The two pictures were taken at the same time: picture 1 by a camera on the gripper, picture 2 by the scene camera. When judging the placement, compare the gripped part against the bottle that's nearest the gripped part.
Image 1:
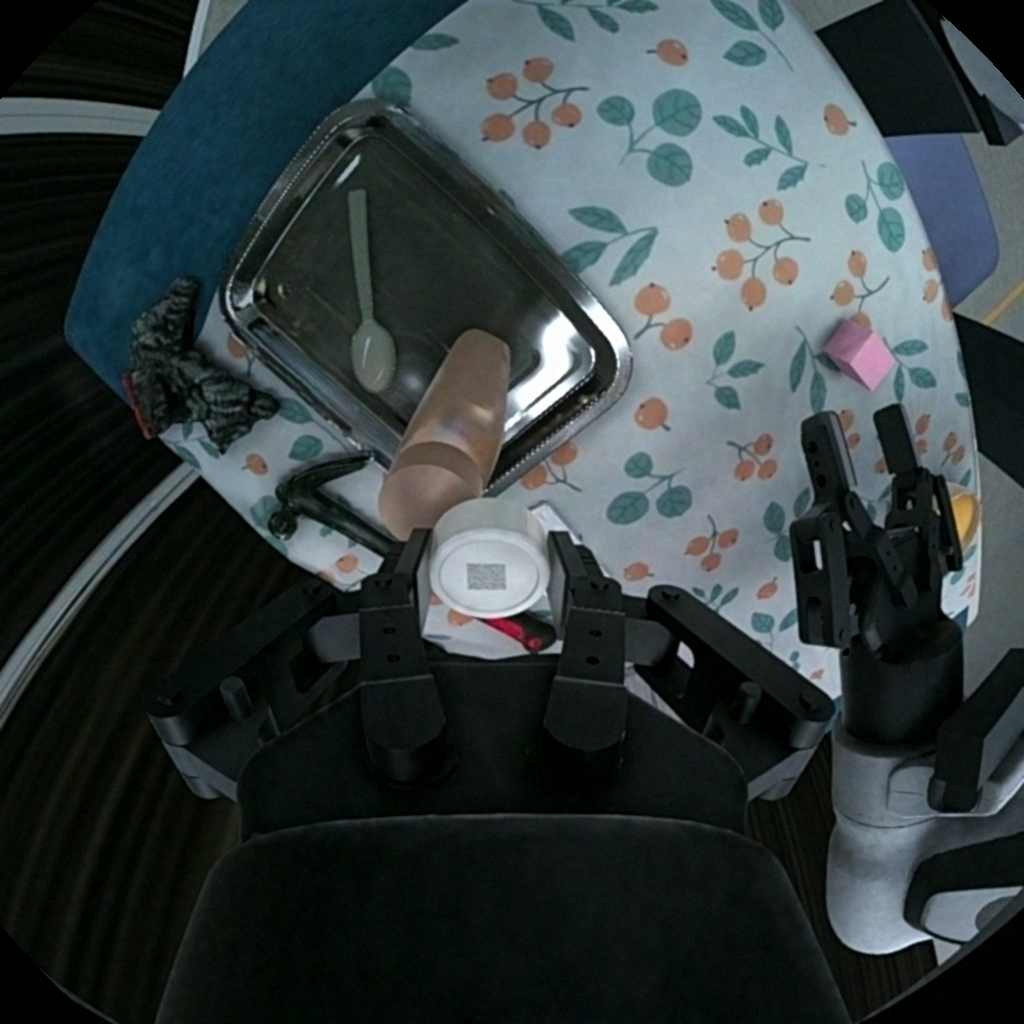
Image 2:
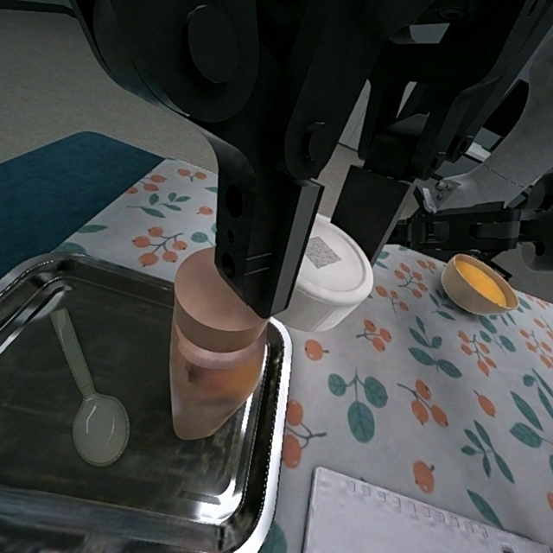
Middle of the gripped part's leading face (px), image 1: [489, 544]
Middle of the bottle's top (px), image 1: [427, 510]
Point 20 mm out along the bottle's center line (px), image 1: [417, 545]
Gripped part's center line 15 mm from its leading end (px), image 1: [489, 573]
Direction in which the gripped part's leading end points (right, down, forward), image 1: [-0.04, -0.58, 0.81]
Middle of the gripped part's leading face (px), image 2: [298, 282]
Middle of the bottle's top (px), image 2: [230, 283]
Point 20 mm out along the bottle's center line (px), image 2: [242, 242]
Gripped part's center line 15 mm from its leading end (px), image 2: [317, 255]
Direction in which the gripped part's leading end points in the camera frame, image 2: [-0.37, 0.62, 0.70]
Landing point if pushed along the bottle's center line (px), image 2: [294, 287]
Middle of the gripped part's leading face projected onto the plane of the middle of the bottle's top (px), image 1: [489, 538]

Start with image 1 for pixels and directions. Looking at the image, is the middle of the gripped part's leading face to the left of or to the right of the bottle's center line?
Right

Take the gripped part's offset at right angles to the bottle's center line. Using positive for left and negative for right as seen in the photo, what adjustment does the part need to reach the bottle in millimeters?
+24 mm

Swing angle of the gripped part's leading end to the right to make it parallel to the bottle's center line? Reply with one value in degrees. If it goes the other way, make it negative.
3

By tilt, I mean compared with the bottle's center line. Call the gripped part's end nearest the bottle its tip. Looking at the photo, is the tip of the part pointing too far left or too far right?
It's pointing too far left.

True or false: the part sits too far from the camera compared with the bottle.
True
